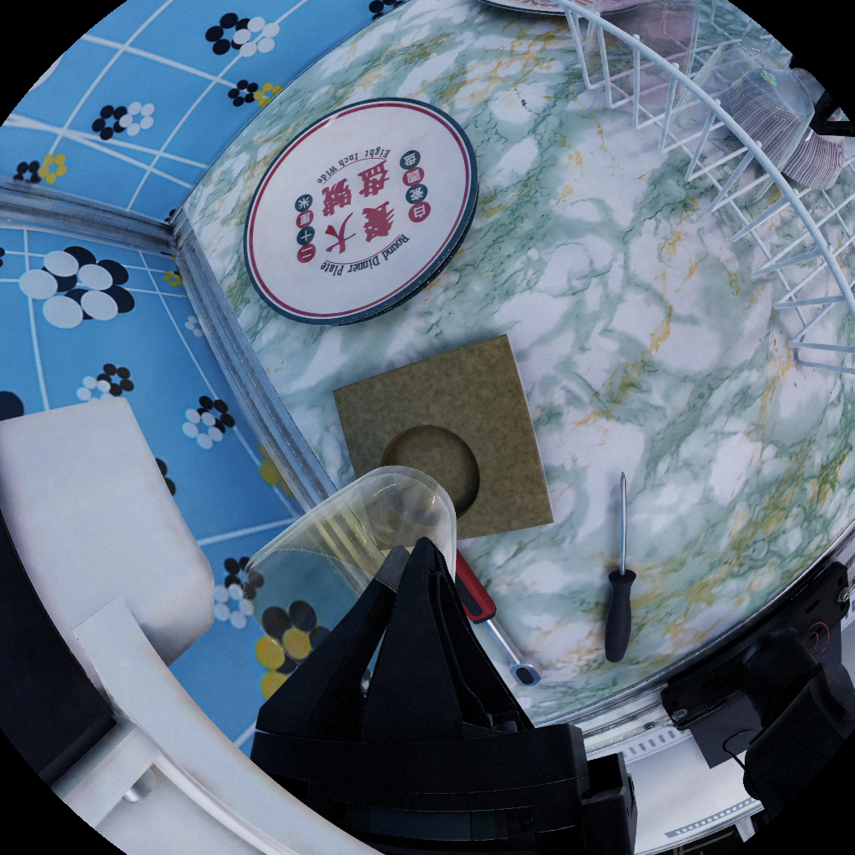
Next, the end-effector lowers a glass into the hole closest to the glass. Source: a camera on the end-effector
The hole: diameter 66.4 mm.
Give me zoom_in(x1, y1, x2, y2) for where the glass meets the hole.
zoom_in(240, 370, 590, 720)
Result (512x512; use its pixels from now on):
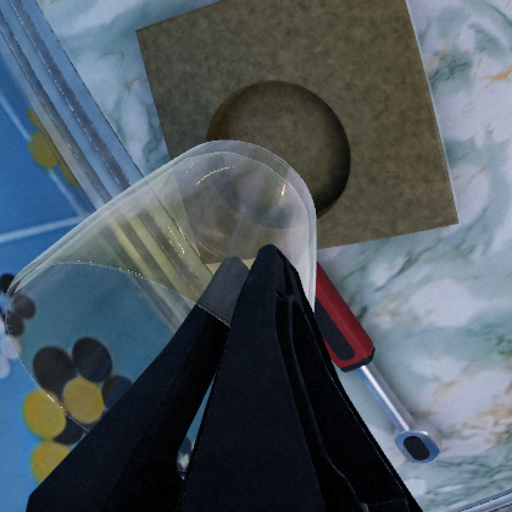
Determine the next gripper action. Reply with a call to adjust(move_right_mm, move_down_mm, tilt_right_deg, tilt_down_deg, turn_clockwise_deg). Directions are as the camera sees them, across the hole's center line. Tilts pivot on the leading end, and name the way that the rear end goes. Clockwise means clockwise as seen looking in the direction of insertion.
adjust(4.7, -14.1, -4, -11, 0)
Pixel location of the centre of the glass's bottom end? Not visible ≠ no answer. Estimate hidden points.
[238, 209]
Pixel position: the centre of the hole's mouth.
[274, 156]
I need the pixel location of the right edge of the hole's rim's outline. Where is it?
[350, 162]
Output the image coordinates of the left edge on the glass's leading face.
[167, 203]
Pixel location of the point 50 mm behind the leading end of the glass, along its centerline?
[193, 290]
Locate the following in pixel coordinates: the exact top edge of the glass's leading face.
[232, 138]
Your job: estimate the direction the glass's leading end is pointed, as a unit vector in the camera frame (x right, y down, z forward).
[0.22, -0.30, 0.93]
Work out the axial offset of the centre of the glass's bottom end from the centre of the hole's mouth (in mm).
31.2 mm
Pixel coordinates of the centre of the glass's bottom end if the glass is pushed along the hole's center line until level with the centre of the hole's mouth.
[264, 186]
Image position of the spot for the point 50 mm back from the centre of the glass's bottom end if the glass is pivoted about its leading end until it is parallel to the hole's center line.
[179, 261]
